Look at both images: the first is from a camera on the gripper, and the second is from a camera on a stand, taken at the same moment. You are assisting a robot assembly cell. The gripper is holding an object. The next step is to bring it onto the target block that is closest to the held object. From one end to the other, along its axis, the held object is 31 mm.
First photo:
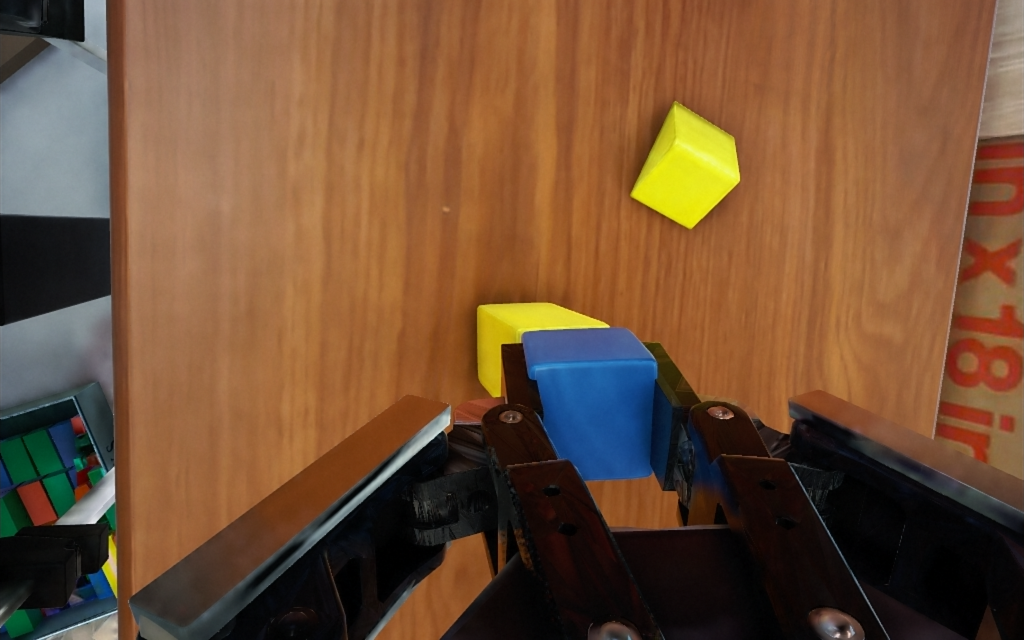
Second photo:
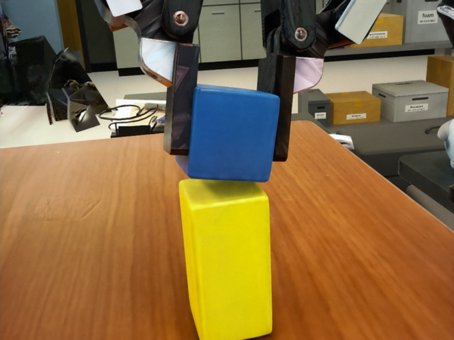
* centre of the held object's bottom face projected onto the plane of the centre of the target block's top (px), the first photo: (566, 374)
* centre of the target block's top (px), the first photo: (565, 376)
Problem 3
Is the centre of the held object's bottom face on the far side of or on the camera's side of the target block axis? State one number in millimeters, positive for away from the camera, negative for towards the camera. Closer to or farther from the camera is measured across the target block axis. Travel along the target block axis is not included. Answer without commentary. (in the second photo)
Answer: -0.5
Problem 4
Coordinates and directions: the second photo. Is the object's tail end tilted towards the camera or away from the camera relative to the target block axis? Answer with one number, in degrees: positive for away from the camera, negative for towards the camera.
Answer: 8
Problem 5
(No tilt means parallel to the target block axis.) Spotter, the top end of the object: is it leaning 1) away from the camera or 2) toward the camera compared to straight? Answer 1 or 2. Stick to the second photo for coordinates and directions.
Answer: 1
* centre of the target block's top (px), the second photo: (221, 186)
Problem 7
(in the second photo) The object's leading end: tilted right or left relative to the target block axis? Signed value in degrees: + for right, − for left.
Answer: -10
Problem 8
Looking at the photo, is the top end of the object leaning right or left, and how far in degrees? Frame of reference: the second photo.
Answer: Right, 10°
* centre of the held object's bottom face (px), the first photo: (573, 379)
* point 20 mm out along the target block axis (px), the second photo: (218, 135)
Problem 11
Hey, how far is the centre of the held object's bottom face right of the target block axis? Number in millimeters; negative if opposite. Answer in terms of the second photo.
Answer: -0.1
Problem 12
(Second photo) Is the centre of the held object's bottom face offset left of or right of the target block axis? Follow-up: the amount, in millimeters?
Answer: left, 0.1 mm
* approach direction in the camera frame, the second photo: [0.05, 0.94, 0.34]
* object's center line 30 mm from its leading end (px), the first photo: (592, 422)
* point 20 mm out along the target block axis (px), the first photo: (591, 393)
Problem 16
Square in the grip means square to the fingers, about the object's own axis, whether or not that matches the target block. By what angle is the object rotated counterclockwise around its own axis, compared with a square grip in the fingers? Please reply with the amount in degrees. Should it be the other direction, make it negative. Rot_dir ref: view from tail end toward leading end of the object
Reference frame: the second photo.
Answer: 2
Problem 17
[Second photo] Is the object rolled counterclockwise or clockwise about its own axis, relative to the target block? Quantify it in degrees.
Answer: counterclockwise, 1°
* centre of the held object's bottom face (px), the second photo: (220, 171)
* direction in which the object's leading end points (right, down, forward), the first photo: [-0.05, -0.24, 0.97]
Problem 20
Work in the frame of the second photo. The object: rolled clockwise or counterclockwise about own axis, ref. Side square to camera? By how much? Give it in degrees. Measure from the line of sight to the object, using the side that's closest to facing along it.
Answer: counterclockwise, 15°
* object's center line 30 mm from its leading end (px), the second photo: (229, 90)
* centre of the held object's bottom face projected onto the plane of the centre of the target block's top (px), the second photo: (220, 187)
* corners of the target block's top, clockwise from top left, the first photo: (516, 328), (613, 323), (612, 421), (517, 429)
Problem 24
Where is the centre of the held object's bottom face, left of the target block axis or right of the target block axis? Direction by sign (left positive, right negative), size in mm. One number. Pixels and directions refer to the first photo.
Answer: -0.2
